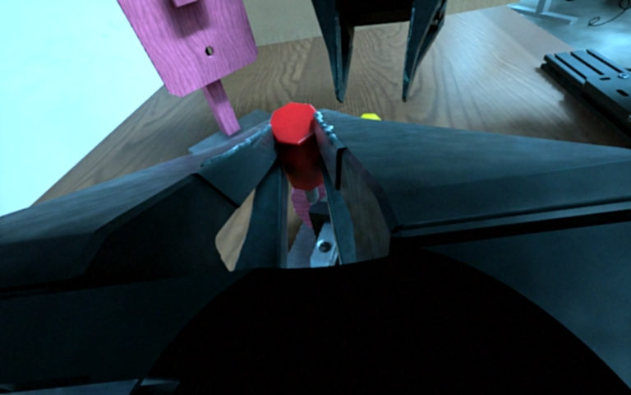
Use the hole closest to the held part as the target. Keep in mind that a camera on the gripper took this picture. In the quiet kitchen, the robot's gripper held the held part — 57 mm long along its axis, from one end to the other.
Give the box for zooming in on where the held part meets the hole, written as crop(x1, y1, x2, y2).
crop(240, 120, 420, 300)
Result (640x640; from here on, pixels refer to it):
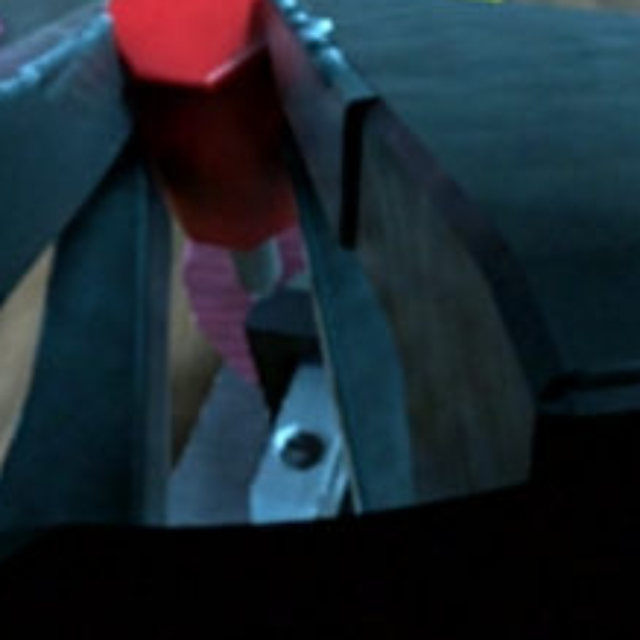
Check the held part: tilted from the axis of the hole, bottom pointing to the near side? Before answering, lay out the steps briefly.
If it were straight, the held part would be seen about 45° from end-on
It's seen about 24° from end-on
Its top leans 45 - 24 = 21° to the near side, so its bottom points to the far side
Answer: no
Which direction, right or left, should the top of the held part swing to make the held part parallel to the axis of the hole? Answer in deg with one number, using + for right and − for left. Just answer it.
0
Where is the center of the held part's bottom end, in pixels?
(263, 290)
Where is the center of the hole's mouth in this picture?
(301, 446)
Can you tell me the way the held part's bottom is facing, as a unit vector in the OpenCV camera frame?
[0.09, 0.41, 0.91]
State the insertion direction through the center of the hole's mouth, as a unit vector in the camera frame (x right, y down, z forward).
[0.17, 0.70, 0.69]
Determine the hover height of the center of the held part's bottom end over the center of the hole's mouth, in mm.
36.1 mm
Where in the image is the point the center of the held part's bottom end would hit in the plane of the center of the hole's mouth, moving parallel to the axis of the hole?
(303, 449)
